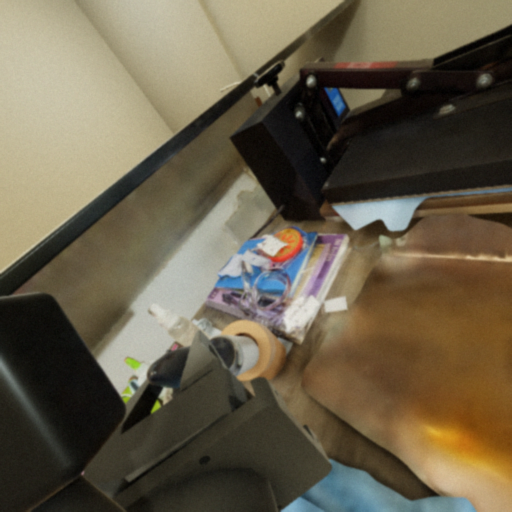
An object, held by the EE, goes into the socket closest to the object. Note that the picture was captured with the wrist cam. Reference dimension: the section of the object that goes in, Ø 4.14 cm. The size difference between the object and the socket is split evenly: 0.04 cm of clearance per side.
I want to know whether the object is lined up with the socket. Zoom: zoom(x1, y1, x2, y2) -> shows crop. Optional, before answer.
zoom(180, 300, 280, 400)
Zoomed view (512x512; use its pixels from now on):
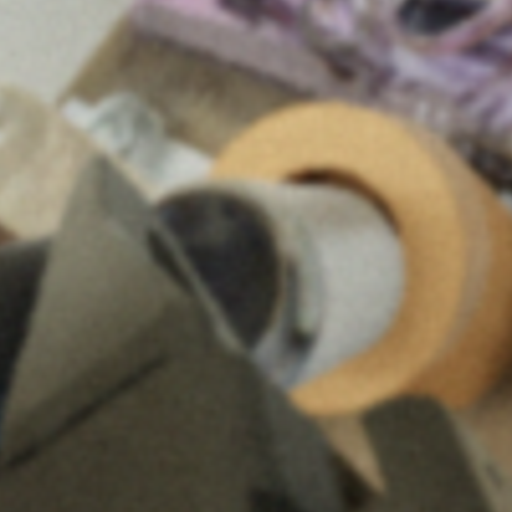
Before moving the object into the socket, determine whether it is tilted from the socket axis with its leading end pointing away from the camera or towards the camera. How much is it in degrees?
away, 5 deg
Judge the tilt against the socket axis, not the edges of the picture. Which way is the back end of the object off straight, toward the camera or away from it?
Toward the camera, by 5°.
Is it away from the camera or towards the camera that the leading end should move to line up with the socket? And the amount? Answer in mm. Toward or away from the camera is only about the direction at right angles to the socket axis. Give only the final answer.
away, 0.5 mm
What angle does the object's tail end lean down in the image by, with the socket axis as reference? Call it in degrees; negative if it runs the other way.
-1
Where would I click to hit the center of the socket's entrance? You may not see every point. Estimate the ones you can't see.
(320, 253)
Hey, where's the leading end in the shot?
(324, 273)
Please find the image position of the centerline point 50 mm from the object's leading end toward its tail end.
(277, 283)
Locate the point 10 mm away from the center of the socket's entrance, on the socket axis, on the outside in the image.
(309, 256)
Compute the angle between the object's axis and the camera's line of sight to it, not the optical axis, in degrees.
12 deg
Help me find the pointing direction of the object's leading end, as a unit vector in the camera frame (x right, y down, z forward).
[0.15, 0.33, 0.93]
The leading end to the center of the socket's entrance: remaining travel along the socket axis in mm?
Hard to tell from this far: about 0 to 19 mm. A closer look would help.
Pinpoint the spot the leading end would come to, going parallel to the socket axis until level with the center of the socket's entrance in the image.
(327, 272)
